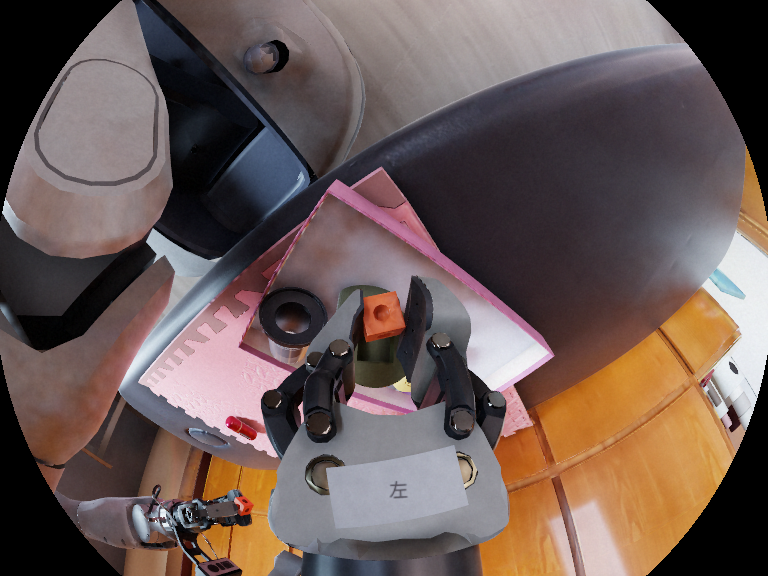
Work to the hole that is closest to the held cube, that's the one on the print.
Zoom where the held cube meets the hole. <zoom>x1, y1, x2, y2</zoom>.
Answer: <zoom>330, 250, 470, 390</zoom>
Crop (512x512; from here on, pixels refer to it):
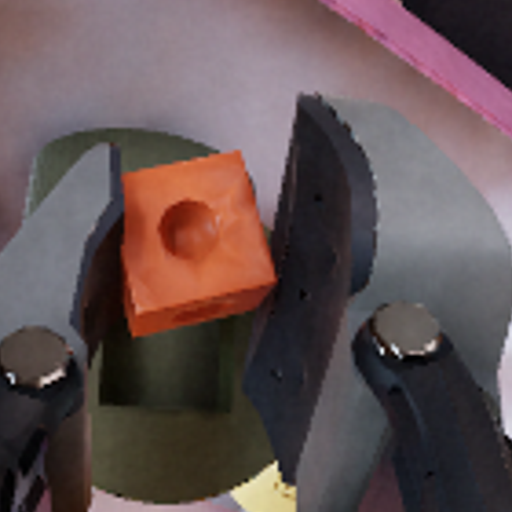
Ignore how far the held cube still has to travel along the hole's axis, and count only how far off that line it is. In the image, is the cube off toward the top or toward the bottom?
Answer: Top
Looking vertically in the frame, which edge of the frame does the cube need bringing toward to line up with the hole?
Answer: The bottom edge
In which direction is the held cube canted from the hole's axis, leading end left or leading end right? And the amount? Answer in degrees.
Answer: right, 6 degrees
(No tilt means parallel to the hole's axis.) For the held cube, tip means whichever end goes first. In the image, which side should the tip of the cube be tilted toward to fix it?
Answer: Left
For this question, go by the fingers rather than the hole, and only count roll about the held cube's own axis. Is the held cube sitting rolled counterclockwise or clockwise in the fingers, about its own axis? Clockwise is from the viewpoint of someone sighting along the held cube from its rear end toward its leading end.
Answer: counterclockwise
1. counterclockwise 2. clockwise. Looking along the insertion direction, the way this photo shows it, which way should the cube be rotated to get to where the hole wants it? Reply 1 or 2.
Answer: 2
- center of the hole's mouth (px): [169, 342]
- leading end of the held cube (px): [179, 263]
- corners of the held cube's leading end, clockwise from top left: [103, 216], [223, 191], [256, 309], [131, 338]
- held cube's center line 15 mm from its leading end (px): [187, 238]
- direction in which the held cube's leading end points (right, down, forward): [-0.10, 0.35, 0.93]
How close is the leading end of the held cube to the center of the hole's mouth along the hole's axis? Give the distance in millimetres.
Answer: Unclear from nearly end-on: roughly 7 to 25 mm. A look from the side would settle it.
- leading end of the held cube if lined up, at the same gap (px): [192, 328]
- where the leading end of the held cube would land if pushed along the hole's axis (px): [157, 285]
